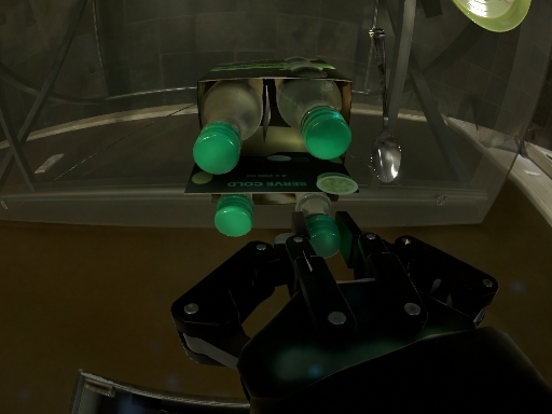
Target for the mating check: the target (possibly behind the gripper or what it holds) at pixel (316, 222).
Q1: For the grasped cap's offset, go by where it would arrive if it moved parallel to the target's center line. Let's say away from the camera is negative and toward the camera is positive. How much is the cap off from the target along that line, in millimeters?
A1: -4.4 mm
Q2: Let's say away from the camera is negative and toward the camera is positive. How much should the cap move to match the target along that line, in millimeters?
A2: +4.4 mm
